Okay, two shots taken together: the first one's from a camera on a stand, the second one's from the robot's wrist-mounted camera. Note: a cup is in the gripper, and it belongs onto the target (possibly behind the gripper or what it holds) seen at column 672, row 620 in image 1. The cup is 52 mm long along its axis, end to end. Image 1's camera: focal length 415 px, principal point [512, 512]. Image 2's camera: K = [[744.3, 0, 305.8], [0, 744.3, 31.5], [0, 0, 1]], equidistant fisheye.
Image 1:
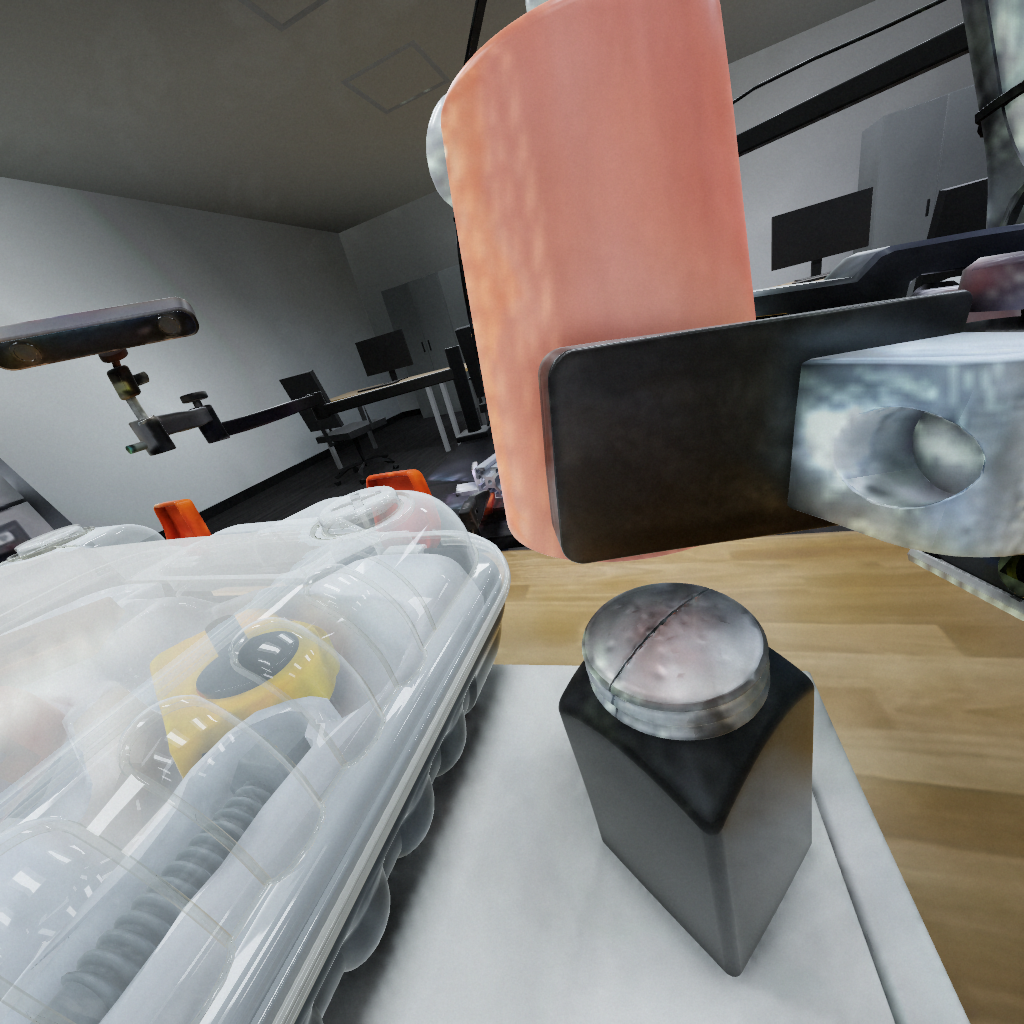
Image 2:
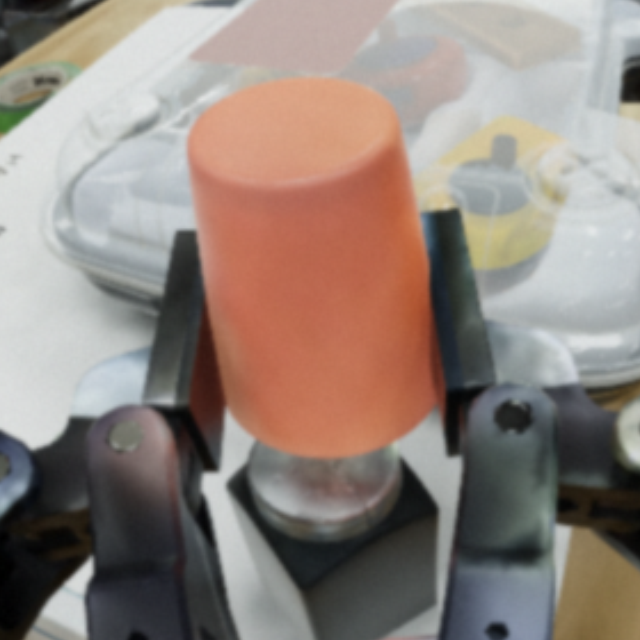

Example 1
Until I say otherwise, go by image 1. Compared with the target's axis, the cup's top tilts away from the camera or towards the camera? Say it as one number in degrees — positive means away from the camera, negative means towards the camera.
-1
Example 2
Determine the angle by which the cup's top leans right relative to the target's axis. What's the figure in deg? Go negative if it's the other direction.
0
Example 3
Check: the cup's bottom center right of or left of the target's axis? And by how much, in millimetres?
Left, 4.4 mm
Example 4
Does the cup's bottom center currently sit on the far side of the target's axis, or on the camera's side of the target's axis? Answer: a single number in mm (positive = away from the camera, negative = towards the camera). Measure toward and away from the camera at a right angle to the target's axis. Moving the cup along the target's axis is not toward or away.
3.2
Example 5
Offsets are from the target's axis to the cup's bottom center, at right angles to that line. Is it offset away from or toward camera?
Away
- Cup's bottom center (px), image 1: [628, 493]
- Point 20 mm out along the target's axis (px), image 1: [661, 520]
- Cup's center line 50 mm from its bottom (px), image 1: [571, 98]
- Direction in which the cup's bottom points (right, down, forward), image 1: [0.25, 0.87, 0.42]
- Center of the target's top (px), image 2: [320, 457]
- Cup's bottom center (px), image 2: [332, 369]
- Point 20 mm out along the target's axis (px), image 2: [310, 397]
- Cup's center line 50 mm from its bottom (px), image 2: [292, 134]
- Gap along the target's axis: 23.9 mm
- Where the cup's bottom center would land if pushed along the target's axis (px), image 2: [342, 443]
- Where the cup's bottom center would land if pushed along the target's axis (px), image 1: [645, 609]
